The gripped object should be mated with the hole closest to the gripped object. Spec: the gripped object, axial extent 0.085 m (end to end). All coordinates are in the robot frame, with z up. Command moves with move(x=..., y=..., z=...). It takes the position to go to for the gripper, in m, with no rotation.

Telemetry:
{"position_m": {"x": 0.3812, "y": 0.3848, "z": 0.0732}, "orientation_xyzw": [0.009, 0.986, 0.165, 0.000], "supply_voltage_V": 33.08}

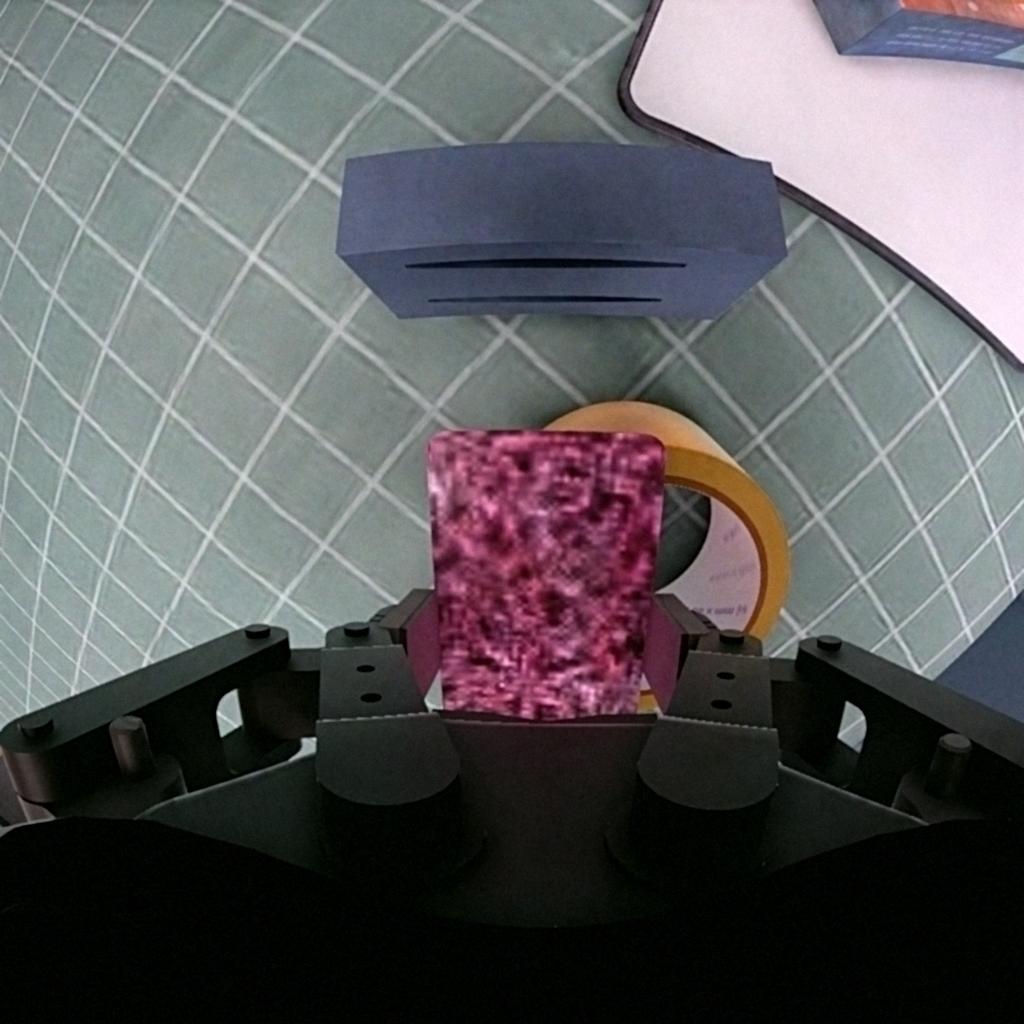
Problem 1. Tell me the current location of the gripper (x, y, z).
{"x": 0.3812, "y": 0.3848, "z": 0.0732}

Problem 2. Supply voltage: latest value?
33.08 V
